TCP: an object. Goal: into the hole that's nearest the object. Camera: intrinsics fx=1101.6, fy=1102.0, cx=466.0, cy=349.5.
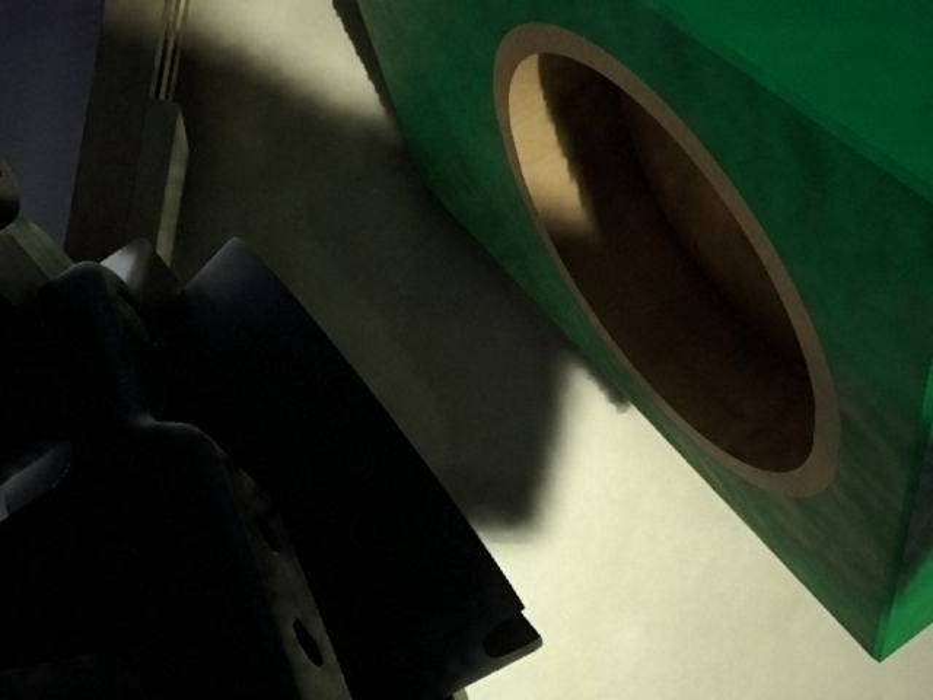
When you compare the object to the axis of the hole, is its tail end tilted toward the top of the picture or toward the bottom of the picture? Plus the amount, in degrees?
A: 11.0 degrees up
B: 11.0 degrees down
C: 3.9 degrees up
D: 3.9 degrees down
D
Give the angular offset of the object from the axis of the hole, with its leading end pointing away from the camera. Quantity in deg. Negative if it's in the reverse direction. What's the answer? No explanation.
+0.3
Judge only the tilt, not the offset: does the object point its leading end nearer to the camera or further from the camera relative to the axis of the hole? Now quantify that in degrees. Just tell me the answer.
further, 0.3 degrees
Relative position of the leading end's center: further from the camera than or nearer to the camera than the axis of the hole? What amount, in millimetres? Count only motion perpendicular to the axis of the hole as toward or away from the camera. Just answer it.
nearer, 0.8 mm
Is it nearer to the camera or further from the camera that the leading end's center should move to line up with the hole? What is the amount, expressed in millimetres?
further, 0.8 mm
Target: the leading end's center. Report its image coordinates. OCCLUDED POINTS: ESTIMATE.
(384, 442)
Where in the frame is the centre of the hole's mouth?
(646, 271)
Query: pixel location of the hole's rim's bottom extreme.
(780, 472)
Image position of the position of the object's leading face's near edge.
(401, 430)
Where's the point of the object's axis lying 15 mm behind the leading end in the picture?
(286, 516)
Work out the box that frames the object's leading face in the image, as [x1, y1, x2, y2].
[234, 236, 543, 644]
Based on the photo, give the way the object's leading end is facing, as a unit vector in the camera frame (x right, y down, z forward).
[0.79, -0.59, 0.17]
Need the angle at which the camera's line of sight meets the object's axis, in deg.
86.3 degrees
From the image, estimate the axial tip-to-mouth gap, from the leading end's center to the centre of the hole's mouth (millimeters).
41.1 mm
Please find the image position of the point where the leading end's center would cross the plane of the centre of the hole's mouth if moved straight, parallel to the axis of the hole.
(647, 269)
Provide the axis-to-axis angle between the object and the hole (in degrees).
3.9 degrees
